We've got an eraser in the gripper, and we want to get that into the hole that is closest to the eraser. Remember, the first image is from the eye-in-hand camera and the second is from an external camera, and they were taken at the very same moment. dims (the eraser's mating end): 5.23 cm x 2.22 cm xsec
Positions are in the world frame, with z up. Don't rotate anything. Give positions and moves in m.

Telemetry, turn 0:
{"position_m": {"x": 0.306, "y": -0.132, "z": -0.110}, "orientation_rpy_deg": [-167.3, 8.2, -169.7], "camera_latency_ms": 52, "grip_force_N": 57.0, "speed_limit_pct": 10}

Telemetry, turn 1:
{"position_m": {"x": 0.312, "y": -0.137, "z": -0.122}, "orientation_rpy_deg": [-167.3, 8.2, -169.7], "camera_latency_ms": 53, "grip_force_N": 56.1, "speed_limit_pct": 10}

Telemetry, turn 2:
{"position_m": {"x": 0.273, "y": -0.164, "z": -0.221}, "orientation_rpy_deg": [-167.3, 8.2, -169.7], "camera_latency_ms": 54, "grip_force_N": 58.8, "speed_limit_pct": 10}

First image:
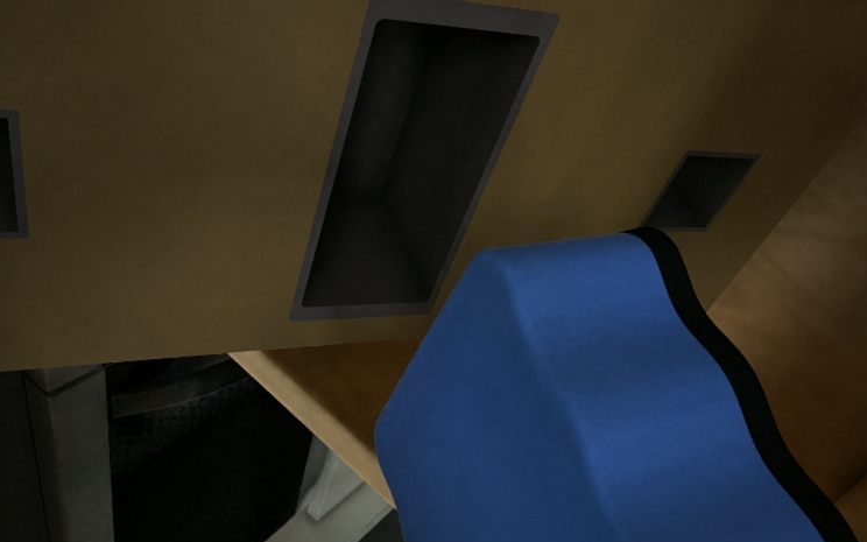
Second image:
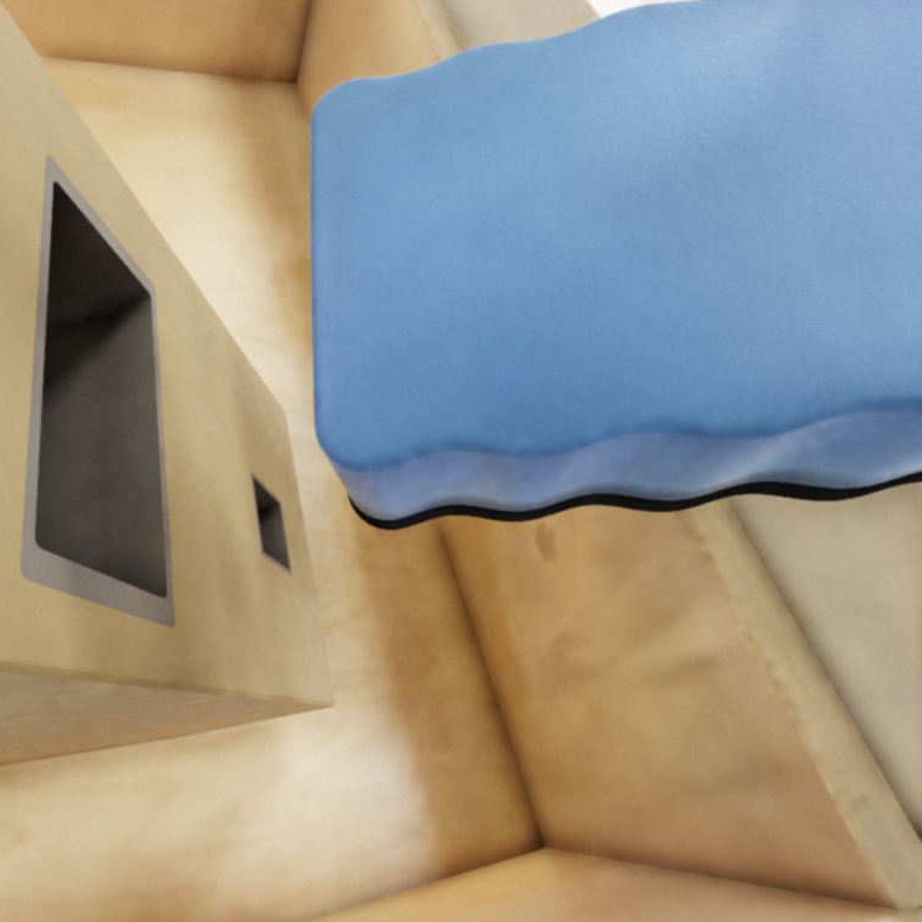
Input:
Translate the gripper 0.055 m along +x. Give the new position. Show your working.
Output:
Now at {"x": 0.273, "y": -0.164, "z": -0.221}
Move by {"x": 0.055, "y": 0.000, "z": 0.000}
x: 0.273 + 0.055 = 0.328
y: -0.164 + 0.000 = -0.164
z: -0.221 + 0.000 = -0.221
Answer: {"x": 0.328, "y": -0.164, "z": -0.221}

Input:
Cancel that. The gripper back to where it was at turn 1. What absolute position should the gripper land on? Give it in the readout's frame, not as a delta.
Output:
{"x": 0.312, "y": -0.137, "z": -0.122}
